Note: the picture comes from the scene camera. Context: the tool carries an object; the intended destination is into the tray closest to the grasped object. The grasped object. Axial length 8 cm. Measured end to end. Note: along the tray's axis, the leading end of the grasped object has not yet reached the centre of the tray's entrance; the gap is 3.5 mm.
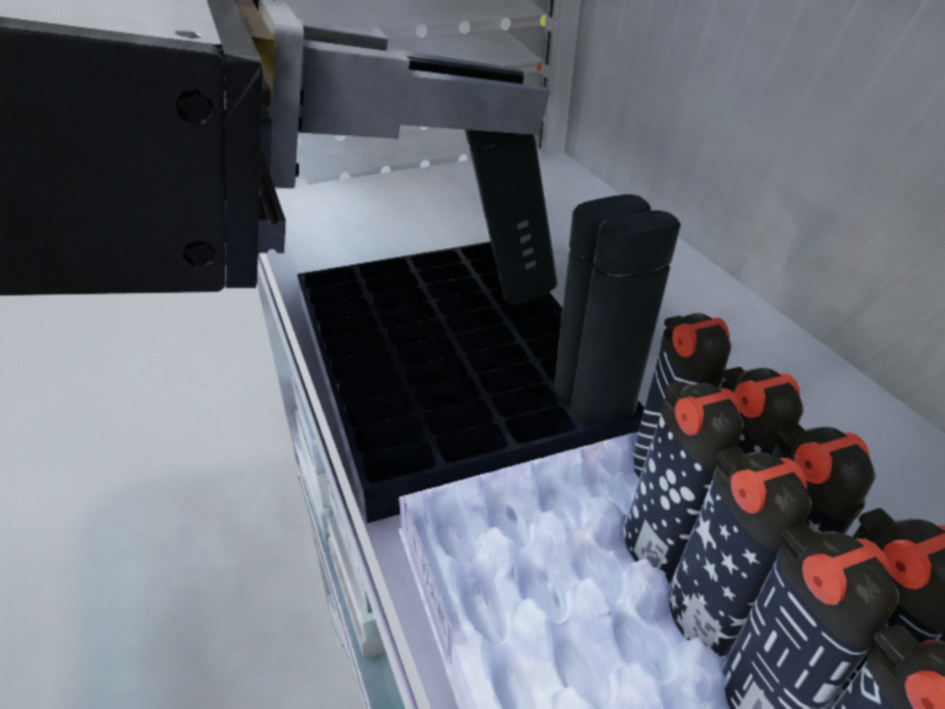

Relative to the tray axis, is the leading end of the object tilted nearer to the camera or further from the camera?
Further
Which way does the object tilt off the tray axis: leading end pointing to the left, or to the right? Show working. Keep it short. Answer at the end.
Leading end at [531, 292]
50 mm back along its center line: [509, 181]
If it were straight, that would be at [541, 171]
The difference has a component of 31.1 px to the left
At about 2.91 px/mm, that's 31.1 / 2.91 = 10.7 mm
Its rear end leans asin(10.7 / 50) = 12° that way, so its leading end points to the right
So: Right
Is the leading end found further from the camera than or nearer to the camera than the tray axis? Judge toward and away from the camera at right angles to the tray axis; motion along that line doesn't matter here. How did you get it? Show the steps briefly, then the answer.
Leading end at [531, 292], tray at [524, 301]
Gap along the axis ≈ 3.5 mm
Pushed straight in, it lands at [530, 299]
Its miss has a component of 2.7 px further from the camera
Scale that way ≈ 1.41 px/mm
Offset = 2.7 / 1.41 = 1.9 mm
So: Further
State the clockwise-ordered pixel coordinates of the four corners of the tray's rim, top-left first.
[458, 248], [503, 241], [607, 368], [551, 382]
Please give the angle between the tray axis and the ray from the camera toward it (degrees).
56 degrees
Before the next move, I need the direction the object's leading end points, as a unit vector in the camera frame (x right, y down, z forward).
[0.21, 0.69, 0.69]
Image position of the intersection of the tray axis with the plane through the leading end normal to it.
[524, 294]
